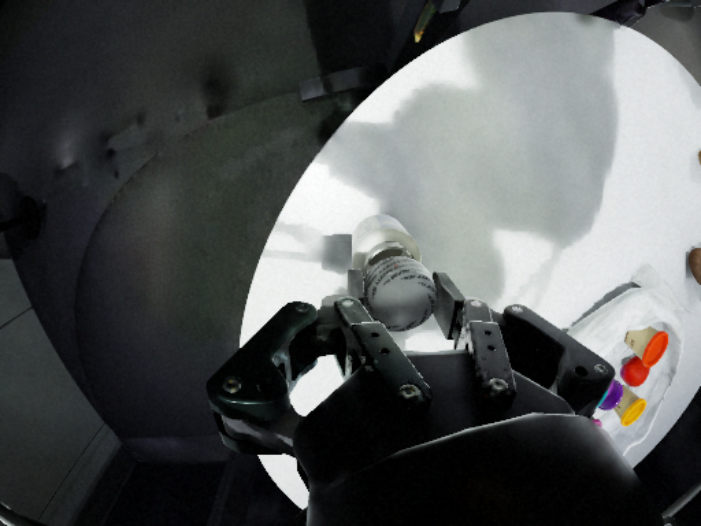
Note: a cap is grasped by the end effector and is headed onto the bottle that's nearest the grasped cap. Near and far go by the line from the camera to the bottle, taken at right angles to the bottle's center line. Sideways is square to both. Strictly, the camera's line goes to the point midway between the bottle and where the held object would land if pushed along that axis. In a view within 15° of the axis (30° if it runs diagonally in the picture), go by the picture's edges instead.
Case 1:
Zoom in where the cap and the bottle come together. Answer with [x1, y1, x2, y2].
[310, 200, 450, 340]
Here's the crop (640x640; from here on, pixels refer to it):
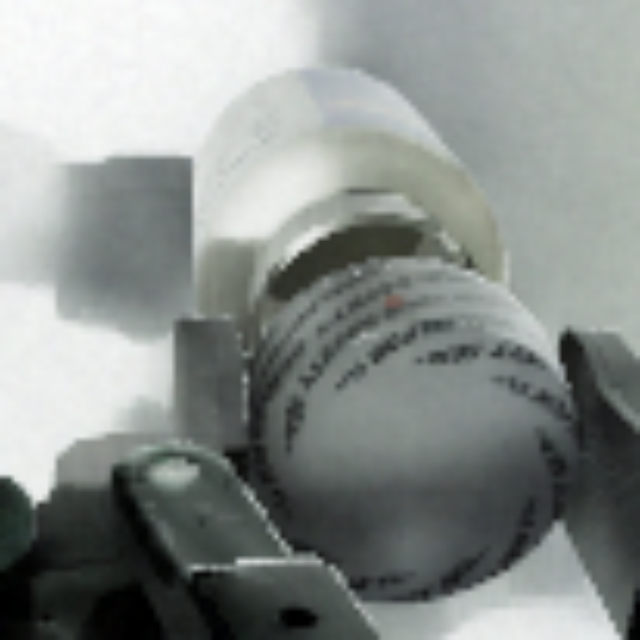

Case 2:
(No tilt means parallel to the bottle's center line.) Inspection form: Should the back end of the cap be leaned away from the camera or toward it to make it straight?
The back end should be leaned 11° toward the camera.

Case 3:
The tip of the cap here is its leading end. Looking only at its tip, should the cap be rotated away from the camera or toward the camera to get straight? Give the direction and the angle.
Away from the camera, 11°

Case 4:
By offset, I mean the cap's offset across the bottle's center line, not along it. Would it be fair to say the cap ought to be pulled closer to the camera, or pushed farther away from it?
pulled

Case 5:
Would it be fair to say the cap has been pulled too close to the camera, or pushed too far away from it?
pushed

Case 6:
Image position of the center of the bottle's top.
(372, 334)

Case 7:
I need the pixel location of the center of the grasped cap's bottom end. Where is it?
(394, 390)

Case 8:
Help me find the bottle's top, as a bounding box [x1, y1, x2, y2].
[249, 213, 493, 449]

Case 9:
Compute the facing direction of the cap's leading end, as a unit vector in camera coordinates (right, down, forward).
[-0.01, -0.49, 0.87]

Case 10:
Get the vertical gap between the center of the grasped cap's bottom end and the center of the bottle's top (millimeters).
15.0 mm

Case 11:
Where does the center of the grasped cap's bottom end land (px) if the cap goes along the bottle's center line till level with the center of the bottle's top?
(377, 348)
